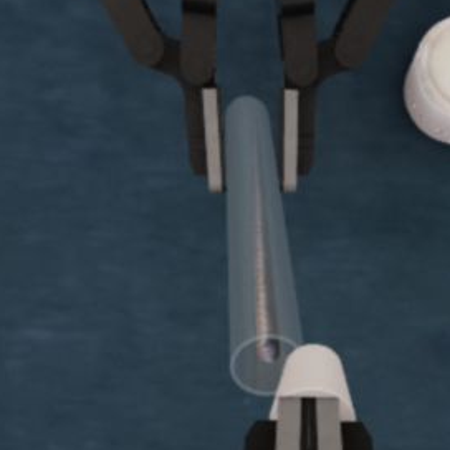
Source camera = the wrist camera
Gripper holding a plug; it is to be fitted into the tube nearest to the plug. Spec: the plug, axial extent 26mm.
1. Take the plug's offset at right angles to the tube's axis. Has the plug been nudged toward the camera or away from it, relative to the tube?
Toward it

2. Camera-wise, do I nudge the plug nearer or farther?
farther

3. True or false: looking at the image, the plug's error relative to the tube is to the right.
True

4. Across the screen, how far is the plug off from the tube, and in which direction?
12.1 mm to the right

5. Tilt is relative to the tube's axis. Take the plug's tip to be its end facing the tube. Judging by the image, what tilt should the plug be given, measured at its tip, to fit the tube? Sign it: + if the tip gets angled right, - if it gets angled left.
-6°

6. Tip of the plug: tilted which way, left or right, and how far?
6° to the right

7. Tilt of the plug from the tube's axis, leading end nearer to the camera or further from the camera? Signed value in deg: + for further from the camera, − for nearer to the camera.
6

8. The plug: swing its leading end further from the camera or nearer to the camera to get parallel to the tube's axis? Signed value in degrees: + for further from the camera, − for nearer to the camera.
-6

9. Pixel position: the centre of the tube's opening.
(268, 367)

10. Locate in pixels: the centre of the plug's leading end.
(313, 367)

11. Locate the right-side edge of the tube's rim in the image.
(302, 362)

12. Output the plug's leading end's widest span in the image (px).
57

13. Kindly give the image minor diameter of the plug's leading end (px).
48

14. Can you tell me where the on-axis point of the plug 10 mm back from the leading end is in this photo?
(313, 388)

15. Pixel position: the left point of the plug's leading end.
(284, 369)

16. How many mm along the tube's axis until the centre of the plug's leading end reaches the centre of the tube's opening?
5.4 mm

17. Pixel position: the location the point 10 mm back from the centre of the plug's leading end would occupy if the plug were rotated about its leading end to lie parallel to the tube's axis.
(317, 391)

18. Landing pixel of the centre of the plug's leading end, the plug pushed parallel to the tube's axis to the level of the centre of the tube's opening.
(311, 355)
